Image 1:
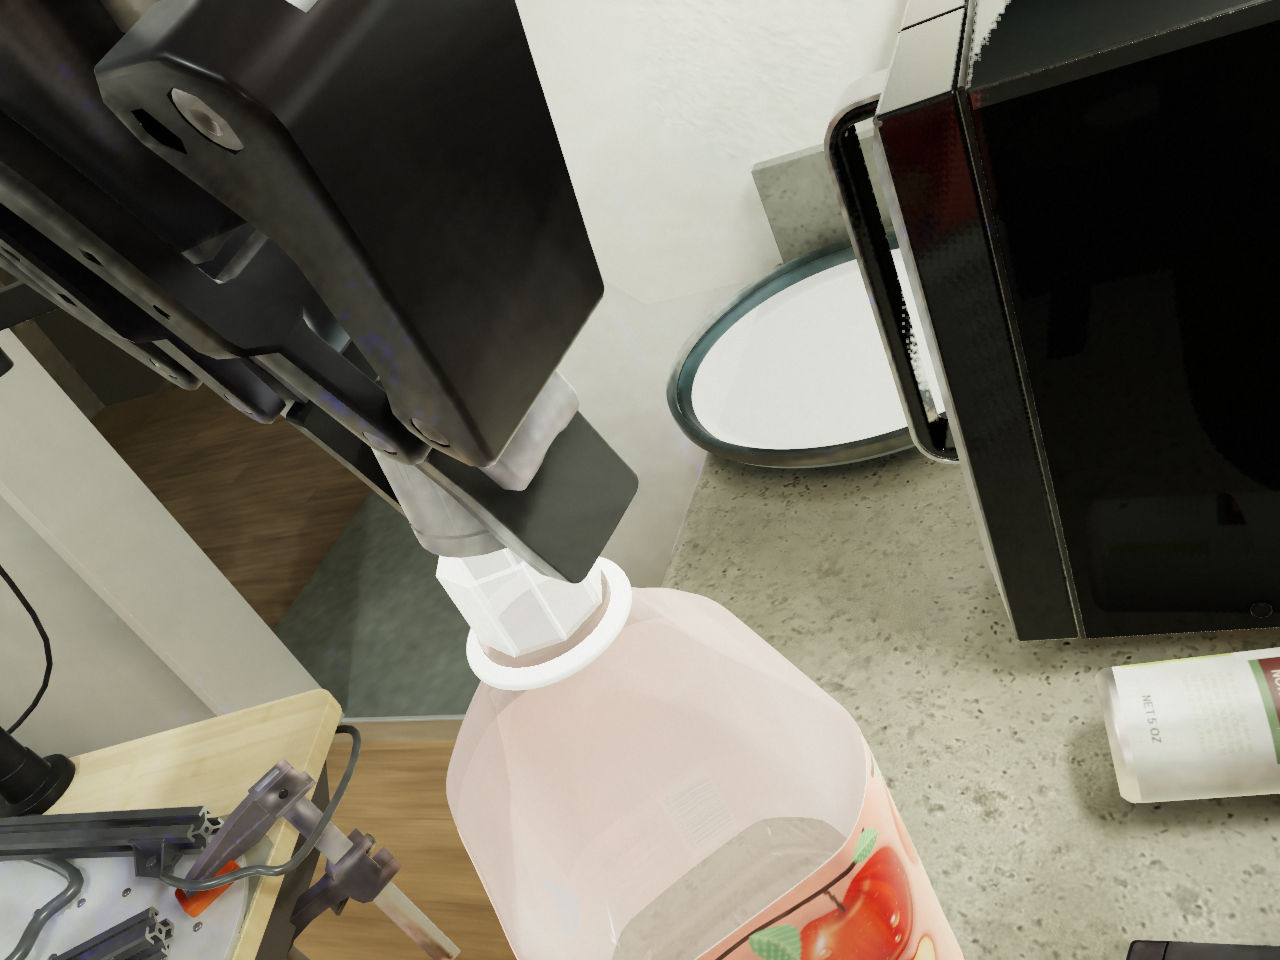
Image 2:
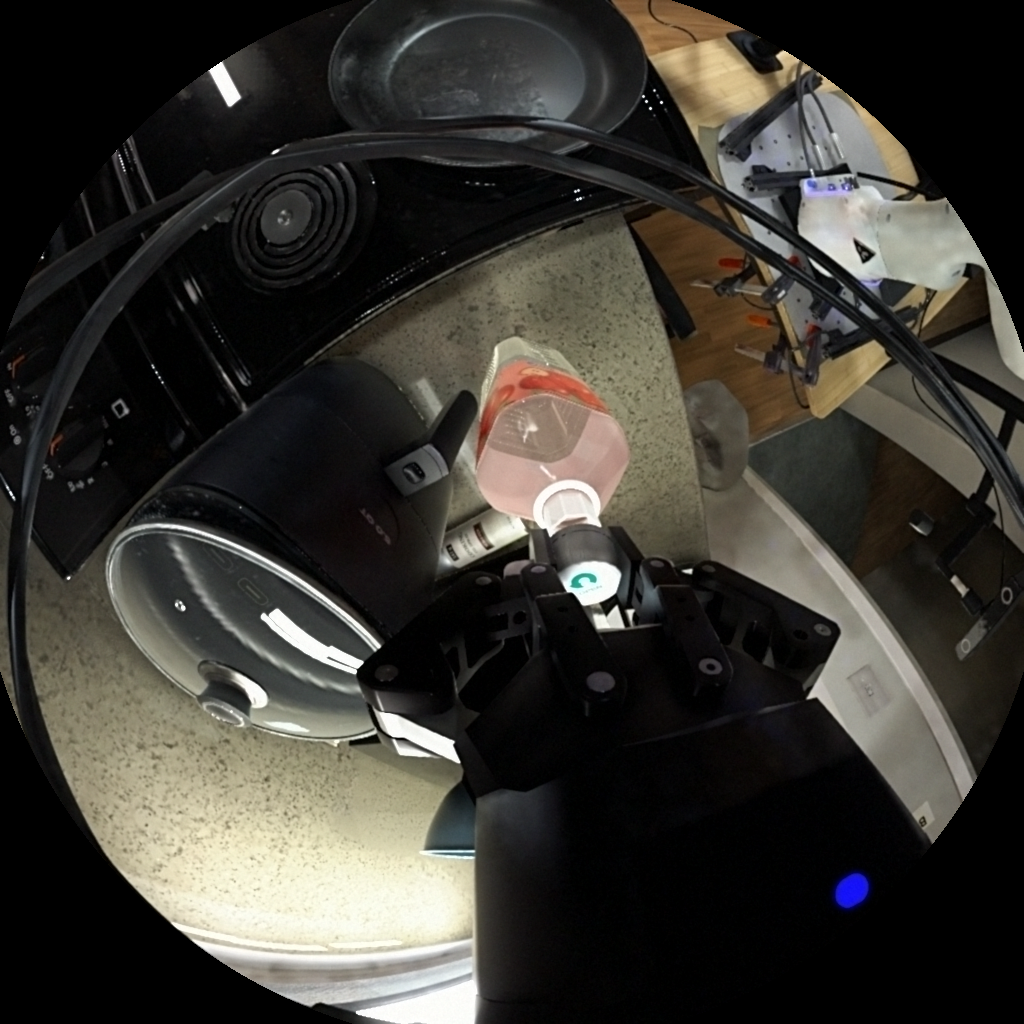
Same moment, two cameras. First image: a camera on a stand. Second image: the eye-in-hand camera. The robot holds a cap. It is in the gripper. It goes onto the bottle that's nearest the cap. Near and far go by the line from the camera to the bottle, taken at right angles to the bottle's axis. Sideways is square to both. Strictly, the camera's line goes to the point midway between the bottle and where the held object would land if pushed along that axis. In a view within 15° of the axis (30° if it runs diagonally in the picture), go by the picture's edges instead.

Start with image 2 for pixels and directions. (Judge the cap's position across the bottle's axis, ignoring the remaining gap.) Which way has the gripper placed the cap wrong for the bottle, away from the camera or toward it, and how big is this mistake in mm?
Away from the camera, 4.7 mm.
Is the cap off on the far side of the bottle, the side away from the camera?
Yes
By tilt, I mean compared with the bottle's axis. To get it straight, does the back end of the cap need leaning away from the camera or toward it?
Toward the camera
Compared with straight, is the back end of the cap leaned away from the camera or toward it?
Away from the camera
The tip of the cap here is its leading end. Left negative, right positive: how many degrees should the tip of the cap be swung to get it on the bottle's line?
-4°
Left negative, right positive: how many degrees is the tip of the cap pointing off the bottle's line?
4°
